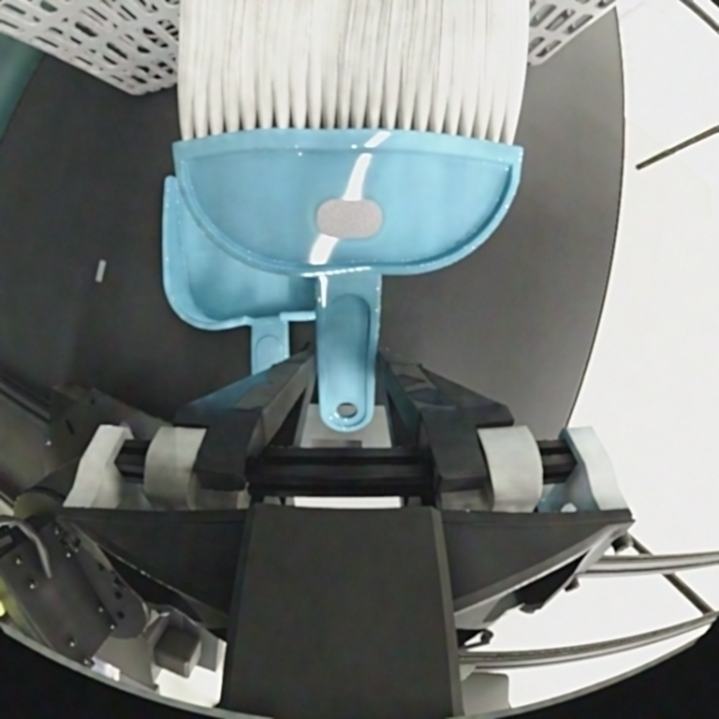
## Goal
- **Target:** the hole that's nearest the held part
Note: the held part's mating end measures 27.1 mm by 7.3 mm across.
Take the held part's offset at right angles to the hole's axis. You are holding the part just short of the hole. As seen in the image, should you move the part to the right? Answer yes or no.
No

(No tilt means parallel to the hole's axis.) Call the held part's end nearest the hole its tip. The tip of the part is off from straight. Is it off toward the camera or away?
away

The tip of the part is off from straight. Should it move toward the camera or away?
toward

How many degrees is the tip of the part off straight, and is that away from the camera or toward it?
4°, away from the camera
